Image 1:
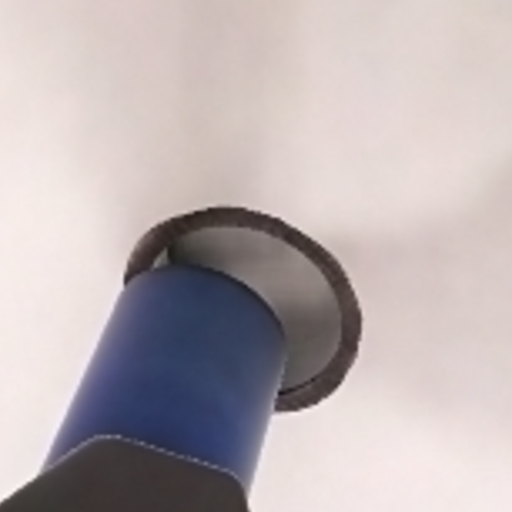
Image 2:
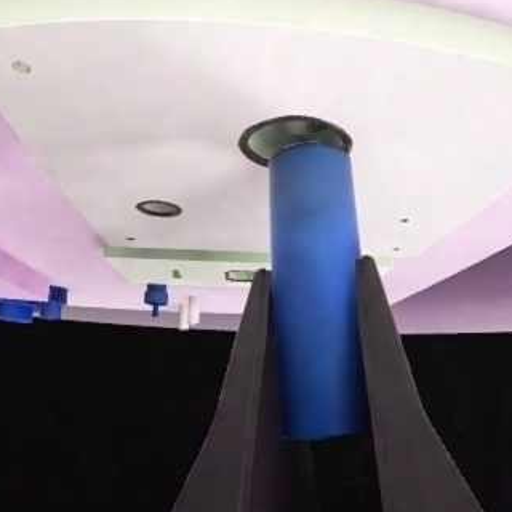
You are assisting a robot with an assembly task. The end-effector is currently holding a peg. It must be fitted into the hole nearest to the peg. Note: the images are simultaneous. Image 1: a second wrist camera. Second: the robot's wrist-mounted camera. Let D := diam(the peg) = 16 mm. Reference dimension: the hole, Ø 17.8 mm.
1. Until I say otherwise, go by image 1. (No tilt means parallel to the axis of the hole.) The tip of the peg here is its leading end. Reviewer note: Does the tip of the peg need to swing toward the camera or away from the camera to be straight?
The tip needs to swing 5° away from the camera.
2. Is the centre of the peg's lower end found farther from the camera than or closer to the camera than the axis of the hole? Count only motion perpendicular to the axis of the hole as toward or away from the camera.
Farther
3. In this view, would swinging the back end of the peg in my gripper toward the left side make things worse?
No
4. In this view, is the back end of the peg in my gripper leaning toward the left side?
No
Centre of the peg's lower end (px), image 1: (200, 332)
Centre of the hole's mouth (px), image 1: (241, 313)
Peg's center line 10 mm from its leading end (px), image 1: (171, 412)
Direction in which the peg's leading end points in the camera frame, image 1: [0.28, -0.43, 0.86]
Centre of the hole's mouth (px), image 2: (295, 146)
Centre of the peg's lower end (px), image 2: (309, 162)
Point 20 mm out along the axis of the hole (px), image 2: (294, 246)
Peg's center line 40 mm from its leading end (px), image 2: (325, 375)
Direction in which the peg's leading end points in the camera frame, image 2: [-0.09, -0.94, 0.34]
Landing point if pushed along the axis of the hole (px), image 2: (309, 150)
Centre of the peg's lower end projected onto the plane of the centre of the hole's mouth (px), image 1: (207, 315)
